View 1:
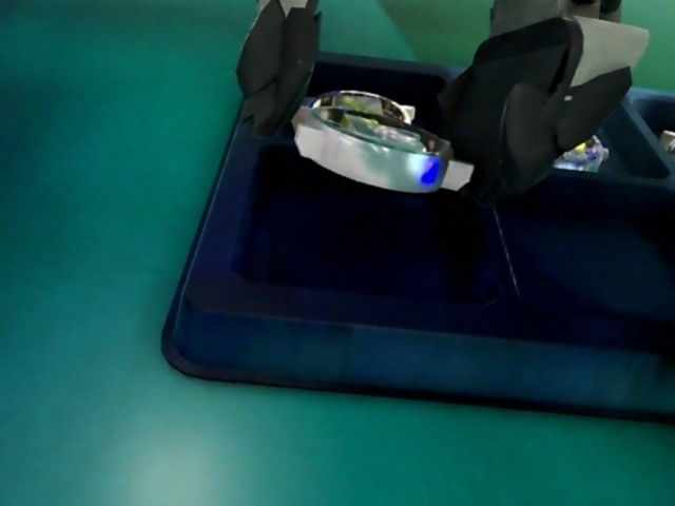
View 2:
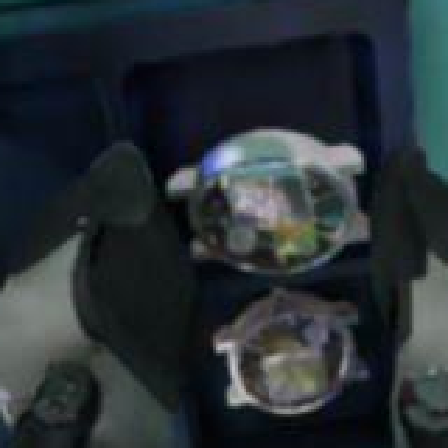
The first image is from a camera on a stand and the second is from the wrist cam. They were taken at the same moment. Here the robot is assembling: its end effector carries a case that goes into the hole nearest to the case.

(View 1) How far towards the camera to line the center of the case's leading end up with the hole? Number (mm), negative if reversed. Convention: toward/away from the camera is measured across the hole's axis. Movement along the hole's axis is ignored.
-1.4
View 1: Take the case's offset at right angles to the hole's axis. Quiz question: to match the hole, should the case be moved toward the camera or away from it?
Away from it
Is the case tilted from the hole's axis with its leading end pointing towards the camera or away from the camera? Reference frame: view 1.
Towards
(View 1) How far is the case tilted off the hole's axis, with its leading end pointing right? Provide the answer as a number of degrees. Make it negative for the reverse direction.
-7
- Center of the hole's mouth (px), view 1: (365, 213)
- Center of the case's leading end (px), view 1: (371, 167)
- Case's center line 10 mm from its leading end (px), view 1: (382, 128)
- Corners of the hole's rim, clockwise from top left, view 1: (262, 143), (466, 165), (501, 306), (228, 279)
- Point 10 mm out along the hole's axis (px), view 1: (371, 181)
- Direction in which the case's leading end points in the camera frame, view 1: [-0.25, 0.89, 0.38]
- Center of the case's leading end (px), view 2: (271, 188)
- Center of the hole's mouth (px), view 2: (261, 165)
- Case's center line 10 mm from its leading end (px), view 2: (272, 220)
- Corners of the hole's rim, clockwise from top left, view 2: (118, 66), (372, 28), (387, 253), (161, 289)
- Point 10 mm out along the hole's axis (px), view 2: (266, 183)
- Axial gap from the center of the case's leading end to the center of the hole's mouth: 14.7 mm
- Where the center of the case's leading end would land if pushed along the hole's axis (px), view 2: (263, 160)
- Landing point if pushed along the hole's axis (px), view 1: (363, 216)
